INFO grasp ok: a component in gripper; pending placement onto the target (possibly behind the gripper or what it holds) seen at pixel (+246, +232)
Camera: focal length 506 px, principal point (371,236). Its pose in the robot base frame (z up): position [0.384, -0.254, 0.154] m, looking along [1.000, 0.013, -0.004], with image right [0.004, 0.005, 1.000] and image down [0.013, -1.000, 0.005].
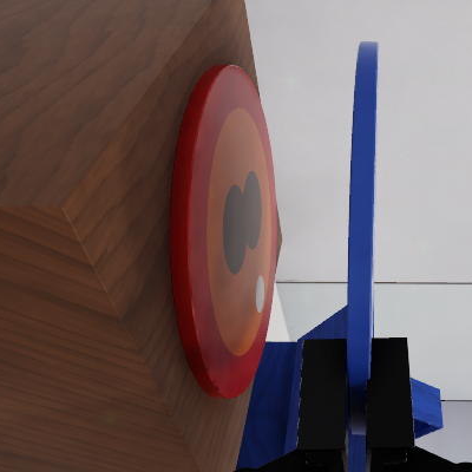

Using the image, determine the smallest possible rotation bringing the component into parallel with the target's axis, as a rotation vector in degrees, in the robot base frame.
[-1, 0, 0]
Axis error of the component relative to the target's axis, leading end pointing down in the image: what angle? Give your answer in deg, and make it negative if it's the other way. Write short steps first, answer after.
Leading end at (358,237)
10 mm back along its center line: (398,238)
If it were straight, that would be at (398,237)
The difference has a component of 0.7 px down in the image
At about 3.99 px/mm, that's 0.7 / 3.99 = 0.2 mm
Its rear end leans asin(0.2 / 10) = 1° that way, so its leading end points up in the image
Answer: -1
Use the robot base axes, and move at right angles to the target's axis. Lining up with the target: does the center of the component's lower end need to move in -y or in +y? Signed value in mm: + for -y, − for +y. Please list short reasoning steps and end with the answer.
Move down in the image ≈ -1.3 mm, along [0.02, -1.00, 0.00]
Move away from the camera ≈ 19.8 mm, along [1.00, 0.02, 0.00]
y: -1.3 × -1.0 + 19.8 × 0.02 = 1.7 mm
Answer: -1.7
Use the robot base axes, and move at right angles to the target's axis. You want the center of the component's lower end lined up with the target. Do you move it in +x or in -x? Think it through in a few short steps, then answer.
Move down in the image ≈ -1.3 mm, along [0.02, -1.00, 0.00]
Move away from the camera ≈ 19.8 mm, along [1.00, 0.02, 0.00]
x: -1.3 × 0.02 + 19.8 × 1.0 = 19.8 mm
Answer: +x
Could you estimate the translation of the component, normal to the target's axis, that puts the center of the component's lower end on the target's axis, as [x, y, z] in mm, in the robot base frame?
[19.8, 1.6, 0.0]
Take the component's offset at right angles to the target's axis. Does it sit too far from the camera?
No.
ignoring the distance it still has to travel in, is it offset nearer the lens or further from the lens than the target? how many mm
nearer the lens, 19.8 mm
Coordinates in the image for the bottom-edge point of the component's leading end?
(354,420)
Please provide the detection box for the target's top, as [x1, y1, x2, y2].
[188, 65, 276, 399]
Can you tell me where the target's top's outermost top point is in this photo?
(247,72)
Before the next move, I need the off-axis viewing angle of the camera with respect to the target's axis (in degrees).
76 degrees
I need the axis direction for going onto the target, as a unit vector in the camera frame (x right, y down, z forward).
[-1.00, -0.01, 0.00]
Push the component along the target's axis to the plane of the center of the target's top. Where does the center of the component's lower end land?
(226,236)
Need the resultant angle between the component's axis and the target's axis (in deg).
1 degree
